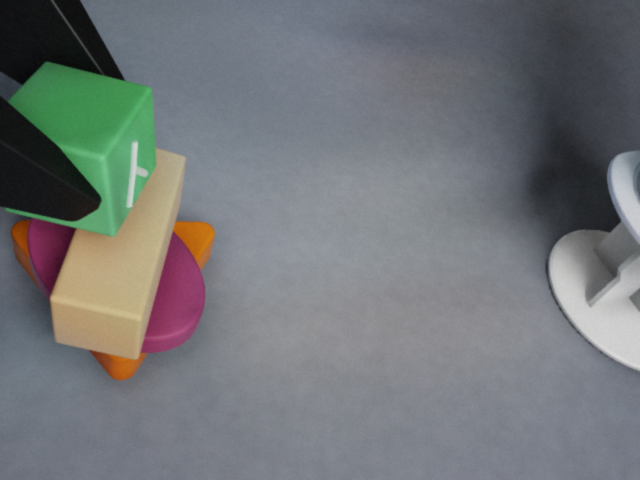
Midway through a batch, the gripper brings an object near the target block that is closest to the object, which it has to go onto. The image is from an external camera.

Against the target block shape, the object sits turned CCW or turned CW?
CW
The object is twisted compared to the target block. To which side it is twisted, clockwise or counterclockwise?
Clockwise
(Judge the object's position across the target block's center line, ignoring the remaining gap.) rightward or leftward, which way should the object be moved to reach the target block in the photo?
rightward
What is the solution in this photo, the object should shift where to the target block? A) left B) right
B
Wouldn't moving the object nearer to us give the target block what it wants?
Yes
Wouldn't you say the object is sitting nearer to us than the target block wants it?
No
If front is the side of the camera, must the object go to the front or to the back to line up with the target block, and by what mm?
To the front, 6.4 mm.
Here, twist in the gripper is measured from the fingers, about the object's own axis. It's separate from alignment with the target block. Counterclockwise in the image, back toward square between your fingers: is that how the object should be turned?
Yes
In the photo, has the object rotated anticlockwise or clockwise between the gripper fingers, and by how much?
It has rotated 7° clockwise between the fingers.
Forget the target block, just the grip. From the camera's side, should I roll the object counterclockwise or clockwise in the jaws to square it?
counterclockwise
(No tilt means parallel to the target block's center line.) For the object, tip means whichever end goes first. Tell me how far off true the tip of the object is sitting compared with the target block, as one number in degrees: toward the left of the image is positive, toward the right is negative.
-6°
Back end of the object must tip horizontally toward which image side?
Right
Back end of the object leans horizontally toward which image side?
Left
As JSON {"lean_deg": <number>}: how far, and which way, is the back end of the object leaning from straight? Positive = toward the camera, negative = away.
{"lean_deg": -5}
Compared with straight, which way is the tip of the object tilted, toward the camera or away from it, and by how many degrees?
Toward the camera, 5°
